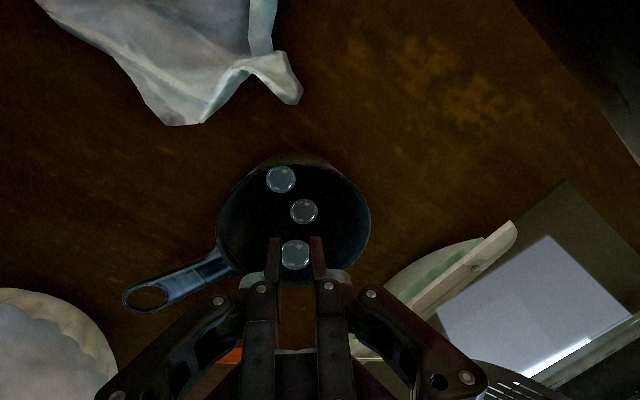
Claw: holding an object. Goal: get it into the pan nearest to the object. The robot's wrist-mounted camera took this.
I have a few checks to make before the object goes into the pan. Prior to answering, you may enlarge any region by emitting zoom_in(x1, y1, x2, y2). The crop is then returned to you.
zoom_in(170, 70, 450, 350)
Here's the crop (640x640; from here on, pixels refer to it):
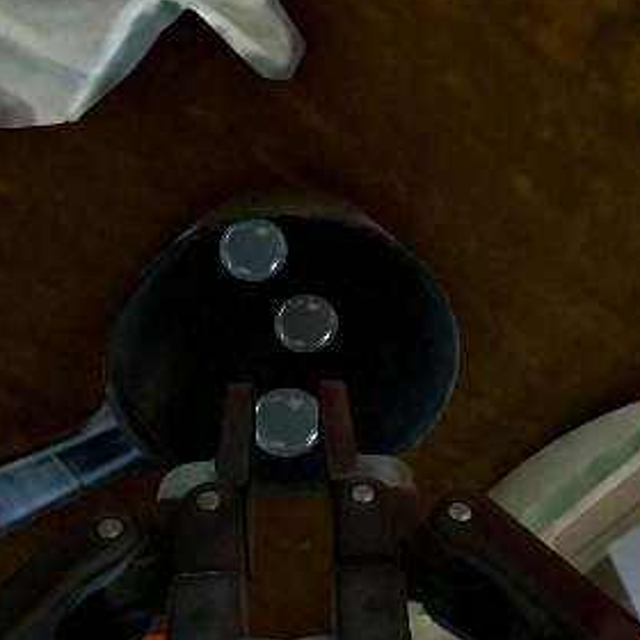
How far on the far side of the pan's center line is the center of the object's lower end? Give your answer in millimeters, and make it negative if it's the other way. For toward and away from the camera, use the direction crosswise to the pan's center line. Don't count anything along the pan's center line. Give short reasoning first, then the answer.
Leading end at [286, 414], pan at [283, 368]
Gap along the axis ≈ 6.0 mm
Pushed straight in, it lands at [286, 400]
Its miss has a component of 31.9 px away from the camera
Scale that way ≈ 3.17 px/mm
Offset = 31.9 / 3.17 = 10.1 mm
=> 10.1
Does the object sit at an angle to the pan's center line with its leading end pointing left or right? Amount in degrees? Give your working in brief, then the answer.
Leading end at [286, 414]
10 mm back along its center line: [287, 438]
If it were straight, that would be at [287, 440]
The difference has a component of 0.3 px right
At about 4.12 px/mm, that's 0.3 / 4.12 = 0.1 mm
Its tail end leans asin(0.1 / 10) = 1° that way, so its leading end points left
=> left, 1°
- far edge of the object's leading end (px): [286, 442]
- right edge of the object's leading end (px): [322, 413]
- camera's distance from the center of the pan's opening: 20.3 cm
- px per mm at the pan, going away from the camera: 3.2
